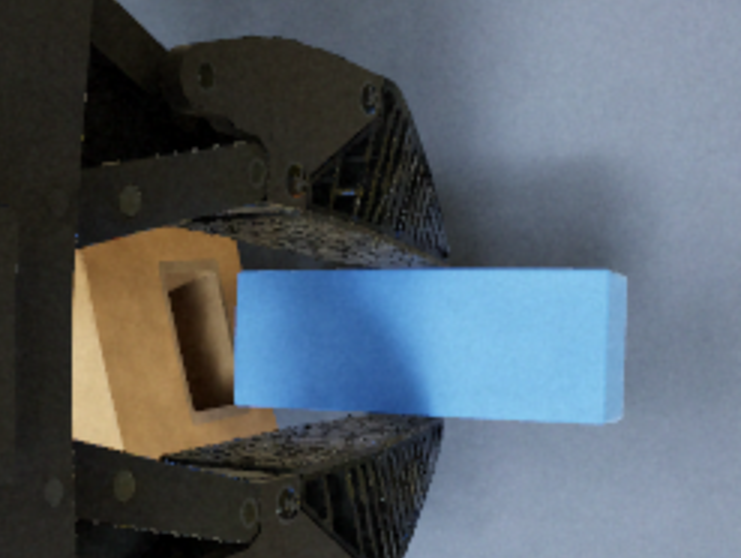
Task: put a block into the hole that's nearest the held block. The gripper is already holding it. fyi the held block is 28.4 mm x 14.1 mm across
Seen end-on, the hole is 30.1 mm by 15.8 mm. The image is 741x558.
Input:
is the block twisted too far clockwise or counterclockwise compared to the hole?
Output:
clockwise
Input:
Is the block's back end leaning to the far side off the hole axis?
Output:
Yes
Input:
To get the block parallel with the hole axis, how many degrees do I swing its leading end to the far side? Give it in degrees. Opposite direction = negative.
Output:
+5
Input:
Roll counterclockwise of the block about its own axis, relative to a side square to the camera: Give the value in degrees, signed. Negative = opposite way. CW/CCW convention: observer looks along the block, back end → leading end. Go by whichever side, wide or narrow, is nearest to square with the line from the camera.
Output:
0
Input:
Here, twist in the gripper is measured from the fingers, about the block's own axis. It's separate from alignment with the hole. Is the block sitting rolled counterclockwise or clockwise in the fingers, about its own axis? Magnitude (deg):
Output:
Clockwise, 1 degree
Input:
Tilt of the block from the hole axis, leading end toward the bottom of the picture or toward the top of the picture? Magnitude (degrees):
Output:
Up, 17 degrees
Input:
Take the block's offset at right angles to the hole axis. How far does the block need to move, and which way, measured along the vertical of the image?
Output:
3.8 mm toward the top
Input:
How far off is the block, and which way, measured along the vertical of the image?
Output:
3.8 mm toward the bottom
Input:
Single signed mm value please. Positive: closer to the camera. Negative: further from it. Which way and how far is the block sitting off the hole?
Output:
-8.3
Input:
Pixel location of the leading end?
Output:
(252, 338)
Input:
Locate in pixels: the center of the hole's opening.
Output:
(204, 339)
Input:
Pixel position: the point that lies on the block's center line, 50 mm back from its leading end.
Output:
(454, 342)
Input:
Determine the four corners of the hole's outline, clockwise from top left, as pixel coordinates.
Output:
(164, 273), (215, 270), (244, 402), (194, 412)
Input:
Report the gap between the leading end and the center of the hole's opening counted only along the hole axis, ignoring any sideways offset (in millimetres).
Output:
6.3 mm
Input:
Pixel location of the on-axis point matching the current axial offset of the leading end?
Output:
(222, 331)
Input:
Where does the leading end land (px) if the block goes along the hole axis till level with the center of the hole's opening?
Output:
(234, 345)
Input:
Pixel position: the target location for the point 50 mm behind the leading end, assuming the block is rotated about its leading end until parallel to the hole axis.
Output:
(430, 275)
